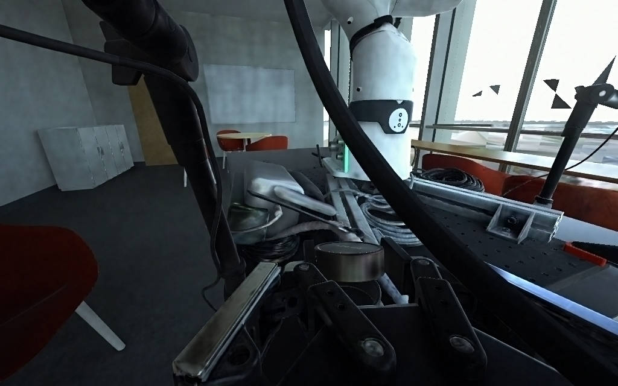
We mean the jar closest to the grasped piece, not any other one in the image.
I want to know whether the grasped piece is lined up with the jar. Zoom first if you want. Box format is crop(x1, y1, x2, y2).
crop(290, 220, 400, 330)
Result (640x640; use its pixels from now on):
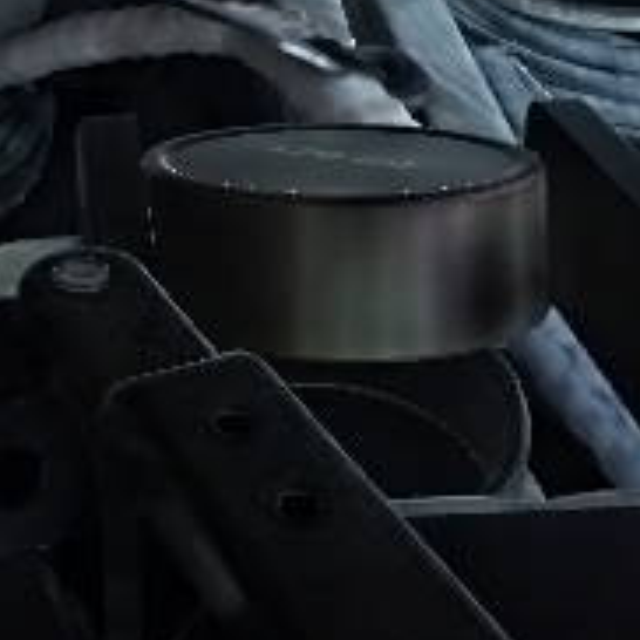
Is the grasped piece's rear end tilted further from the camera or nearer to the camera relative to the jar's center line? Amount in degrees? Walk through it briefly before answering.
If it were straight, the grasped piece would be seen about 53° from end-on
It's seen about 74° from end-on
Its rear end leans 74 - 53 = 21° further from the camera, so its bottom points nearer to the camera
Final answer: 21° further
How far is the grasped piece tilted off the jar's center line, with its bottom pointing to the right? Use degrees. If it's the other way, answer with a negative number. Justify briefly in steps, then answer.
Bottom at (342, 295)
10 mm back along its center line: (340, 210)
If it were straight, that would be at (346, 223)
The difference has a component of 7.3 px to the left
At about 8.62 px/mm, that's 7.3 / 8.62 = 0.8 mm
Its rear end leans asin(0.8 / 10) = 5° that way, so its bottom points to the right
Final answer: 5
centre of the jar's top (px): (338, 389)
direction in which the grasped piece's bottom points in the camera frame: [0.02, 1.00, -0.05]
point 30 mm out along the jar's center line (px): (351, 177)
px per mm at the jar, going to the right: 8.3
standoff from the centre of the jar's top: 13.9 mm
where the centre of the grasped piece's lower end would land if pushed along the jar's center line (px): (337, 390)
